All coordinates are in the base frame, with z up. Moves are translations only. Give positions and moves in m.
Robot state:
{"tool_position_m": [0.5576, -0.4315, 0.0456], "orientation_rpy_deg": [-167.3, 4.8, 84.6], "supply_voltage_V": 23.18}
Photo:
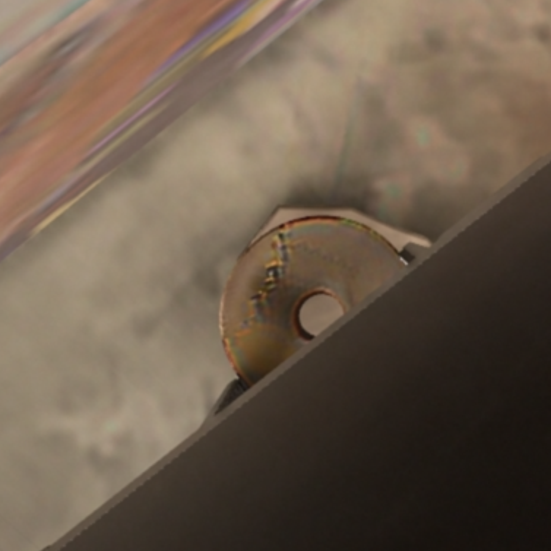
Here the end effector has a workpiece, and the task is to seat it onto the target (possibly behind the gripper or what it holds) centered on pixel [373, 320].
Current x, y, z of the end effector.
[0.5576, -0.4315, 0.0456]

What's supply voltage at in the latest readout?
23.18 V

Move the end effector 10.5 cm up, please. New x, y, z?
[0.5576, -0.4315, 0.1506]
